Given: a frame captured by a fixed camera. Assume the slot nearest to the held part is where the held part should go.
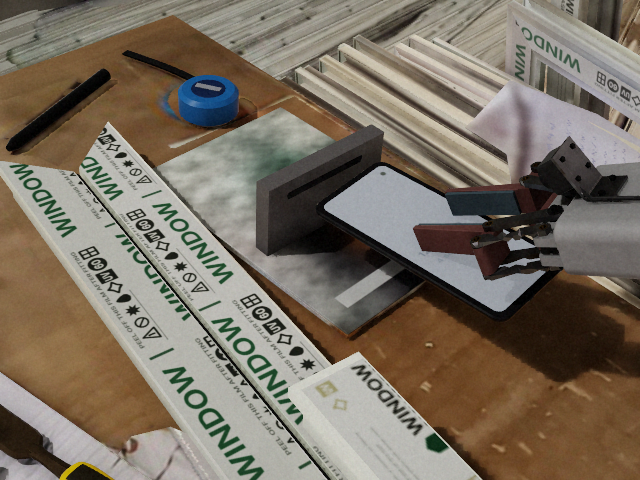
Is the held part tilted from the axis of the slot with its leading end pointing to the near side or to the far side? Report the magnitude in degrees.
0°
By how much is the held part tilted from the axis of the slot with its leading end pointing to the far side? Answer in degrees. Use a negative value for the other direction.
0
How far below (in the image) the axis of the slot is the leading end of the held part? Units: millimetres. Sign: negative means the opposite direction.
-3.9
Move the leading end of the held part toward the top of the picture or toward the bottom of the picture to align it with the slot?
down
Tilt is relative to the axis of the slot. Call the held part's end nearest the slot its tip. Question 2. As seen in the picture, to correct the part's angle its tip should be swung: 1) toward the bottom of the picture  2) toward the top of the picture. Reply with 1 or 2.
2
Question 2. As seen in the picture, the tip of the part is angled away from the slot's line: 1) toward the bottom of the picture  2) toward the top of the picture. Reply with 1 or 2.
1
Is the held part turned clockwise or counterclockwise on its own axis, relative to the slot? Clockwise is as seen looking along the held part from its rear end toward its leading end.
counterclockwise
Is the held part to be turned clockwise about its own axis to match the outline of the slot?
yes
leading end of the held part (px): (346, 184)
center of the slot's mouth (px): (325, 176)
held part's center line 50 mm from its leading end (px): (393, 211)
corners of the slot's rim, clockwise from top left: (287, 193), (362, 154), (361, 161), (287, 200)
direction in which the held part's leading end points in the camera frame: [-0.72, -0.45, 0.53]
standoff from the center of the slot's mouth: 20.7 mm
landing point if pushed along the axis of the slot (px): (328, 172)
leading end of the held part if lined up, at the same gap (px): (343, 188)
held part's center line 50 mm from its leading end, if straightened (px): (390, 215)
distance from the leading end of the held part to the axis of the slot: 3.9 mm
